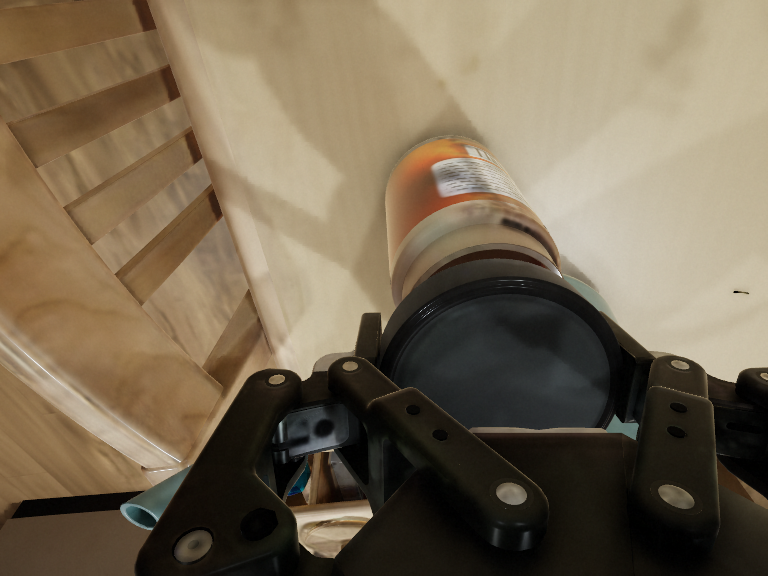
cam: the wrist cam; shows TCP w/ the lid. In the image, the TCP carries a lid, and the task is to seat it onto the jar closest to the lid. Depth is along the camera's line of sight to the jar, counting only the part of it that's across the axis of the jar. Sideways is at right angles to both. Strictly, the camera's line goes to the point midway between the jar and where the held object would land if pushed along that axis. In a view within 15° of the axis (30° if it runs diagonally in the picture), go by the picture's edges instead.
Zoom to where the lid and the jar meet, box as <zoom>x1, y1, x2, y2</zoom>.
<zoom>310, 150, 680, 520</zoom>
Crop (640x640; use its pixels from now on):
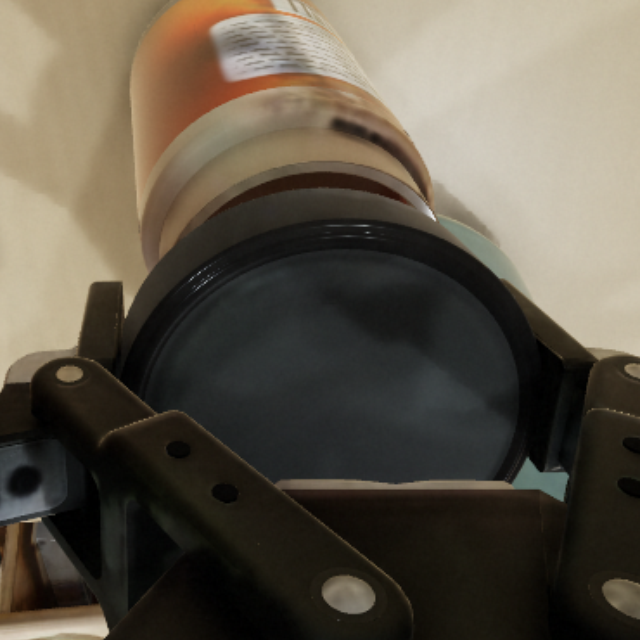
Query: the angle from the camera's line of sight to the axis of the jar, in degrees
41 degrees
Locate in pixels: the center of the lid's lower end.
(307, 370)
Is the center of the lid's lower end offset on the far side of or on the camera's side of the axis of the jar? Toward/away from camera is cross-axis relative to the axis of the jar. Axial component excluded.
camera's side
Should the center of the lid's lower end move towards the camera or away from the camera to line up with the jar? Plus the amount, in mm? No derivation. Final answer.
away, 8.2 mm
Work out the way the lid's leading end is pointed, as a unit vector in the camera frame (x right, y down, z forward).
[0.01, -0.35, 0.94]
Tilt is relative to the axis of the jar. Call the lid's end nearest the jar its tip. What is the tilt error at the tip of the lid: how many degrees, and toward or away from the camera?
14° away from the camera
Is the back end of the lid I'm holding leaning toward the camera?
Yes.
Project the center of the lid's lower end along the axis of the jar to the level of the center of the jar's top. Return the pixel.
(275, 263)
